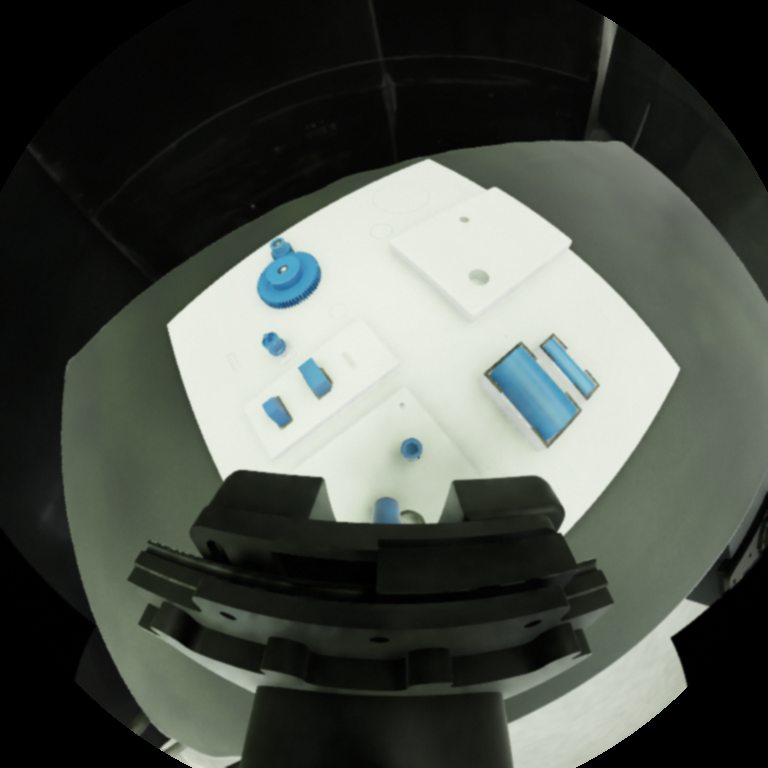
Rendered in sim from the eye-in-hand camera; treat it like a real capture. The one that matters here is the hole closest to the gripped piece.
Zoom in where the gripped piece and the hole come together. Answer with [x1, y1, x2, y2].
[340, 460, 460, 580]
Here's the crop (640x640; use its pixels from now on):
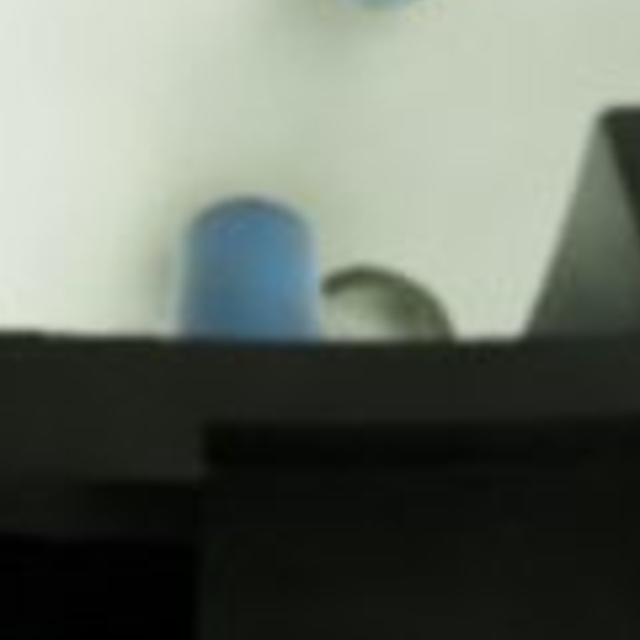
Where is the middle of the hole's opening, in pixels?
(365, 355)
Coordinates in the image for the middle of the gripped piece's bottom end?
(248, 254)
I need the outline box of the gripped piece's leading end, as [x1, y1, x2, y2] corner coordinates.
[177, 195, 318, 310]
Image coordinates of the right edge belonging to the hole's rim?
(438, 354)
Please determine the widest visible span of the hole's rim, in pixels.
144
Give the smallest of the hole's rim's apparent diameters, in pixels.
136
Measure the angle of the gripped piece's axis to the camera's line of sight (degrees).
33
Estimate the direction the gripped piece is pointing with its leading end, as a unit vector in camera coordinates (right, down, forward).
[0.02, -0.16, 0.99]
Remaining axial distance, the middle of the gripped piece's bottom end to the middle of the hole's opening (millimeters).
Unclear when looking along the axis: roughly 5 to 25 mm. A look from the side would help.
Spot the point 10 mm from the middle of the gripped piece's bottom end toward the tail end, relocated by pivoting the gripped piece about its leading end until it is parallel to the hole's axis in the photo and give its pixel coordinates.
(238, 262)
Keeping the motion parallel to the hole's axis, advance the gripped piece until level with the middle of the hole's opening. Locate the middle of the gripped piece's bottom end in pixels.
(255, 248)
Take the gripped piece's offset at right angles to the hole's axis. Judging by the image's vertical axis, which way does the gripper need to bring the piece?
Down
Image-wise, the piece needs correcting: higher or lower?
Lower
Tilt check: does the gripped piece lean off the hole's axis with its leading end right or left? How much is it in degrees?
5° left
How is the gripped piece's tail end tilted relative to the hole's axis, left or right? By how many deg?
5° right
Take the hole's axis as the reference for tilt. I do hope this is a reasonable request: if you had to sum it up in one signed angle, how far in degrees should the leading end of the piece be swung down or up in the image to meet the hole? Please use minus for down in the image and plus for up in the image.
-28°
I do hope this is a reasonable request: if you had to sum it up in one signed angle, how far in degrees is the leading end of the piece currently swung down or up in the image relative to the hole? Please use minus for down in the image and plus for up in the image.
+28°
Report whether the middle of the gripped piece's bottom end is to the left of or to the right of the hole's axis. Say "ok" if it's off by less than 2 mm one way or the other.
Left
